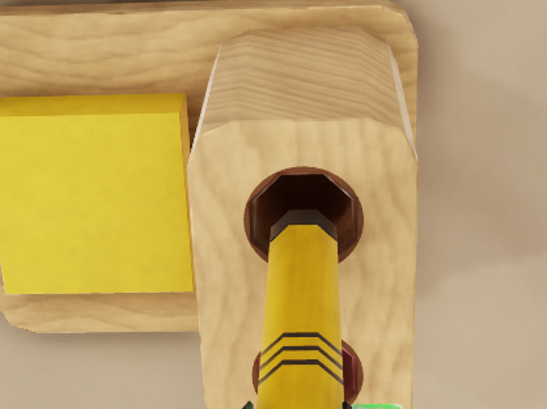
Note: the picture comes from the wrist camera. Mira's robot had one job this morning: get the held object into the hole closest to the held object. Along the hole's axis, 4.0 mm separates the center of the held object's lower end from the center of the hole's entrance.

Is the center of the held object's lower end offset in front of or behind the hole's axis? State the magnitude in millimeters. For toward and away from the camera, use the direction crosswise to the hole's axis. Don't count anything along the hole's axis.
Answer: behind, 1.5 mm
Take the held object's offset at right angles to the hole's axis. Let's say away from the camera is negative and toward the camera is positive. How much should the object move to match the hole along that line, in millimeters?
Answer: +1.5 mm
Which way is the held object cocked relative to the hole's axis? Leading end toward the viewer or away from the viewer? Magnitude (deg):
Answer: away, 1 deg
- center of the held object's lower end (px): (304, 237)
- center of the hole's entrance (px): (303, 221)
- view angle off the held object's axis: 26 deg
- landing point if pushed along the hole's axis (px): (304, 227)
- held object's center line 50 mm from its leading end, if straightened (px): (301, 380)
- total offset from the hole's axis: 1.5 mm
